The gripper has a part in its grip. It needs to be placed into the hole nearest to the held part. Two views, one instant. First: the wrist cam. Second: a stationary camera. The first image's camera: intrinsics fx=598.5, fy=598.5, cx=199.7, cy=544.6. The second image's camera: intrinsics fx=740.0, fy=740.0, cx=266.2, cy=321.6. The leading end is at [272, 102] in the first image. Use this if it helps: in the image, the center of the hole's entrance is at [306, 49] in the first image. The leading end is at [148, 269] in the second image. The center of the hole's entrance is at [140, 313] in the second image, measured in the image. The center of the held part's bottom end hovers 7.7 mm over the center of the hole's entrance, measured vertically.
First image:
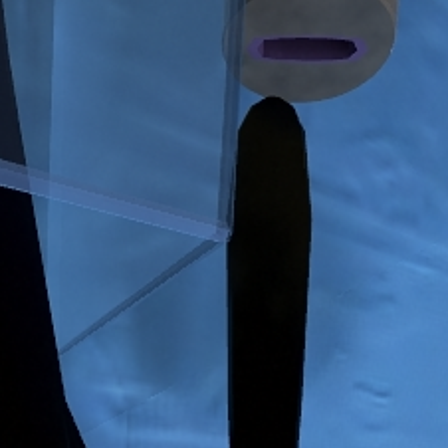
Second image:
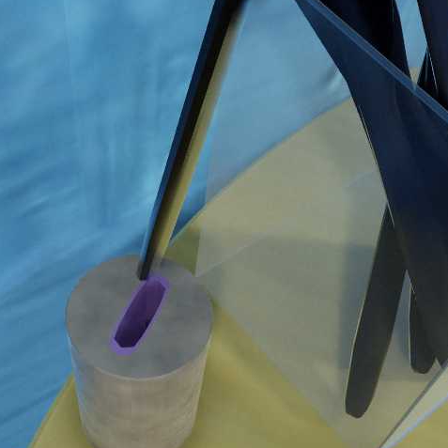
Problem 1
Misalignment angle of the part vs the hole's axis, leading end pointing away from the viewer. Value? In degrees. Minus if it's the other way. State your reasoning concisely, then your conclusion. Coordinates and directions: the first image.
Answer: If it were straight, the part would be seen about 59° from end-on
It's seen about 50° from end-on
Its tail end leans 59 - 50 = 9° toward the viewer, so its leading end points away from the viewer
So: 9
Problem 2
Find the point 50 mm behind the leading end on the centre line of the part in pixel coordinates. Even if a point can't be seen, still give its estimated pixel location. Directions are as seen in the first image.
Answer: [257, 399]
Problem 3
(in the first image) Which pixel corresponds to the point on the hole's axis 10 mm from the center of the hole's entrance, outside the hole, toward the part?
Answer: [303, 115]
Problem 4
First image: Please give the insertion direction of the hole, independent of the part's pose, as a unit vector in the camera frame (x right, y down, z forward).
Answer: [0.04, -0.99, -0.10]
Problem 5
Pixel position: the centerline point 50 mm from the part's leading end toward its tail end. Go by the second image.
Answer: [211, 76]
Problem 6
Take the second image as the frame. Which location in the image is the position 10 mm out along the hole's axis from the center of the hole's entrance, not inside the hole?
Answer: [140, 285]
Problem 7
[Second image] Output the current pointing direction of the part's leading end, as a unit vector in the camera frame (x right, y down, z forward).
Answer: [-0.30, 0.43, 0.85]
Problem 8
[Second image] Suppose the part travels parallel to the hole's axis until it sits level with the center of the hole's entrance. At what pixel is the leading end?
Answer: [148, 291]
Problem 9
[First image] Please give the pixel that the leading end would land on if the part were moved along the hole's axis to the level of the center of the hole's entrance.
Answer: [275, 52]
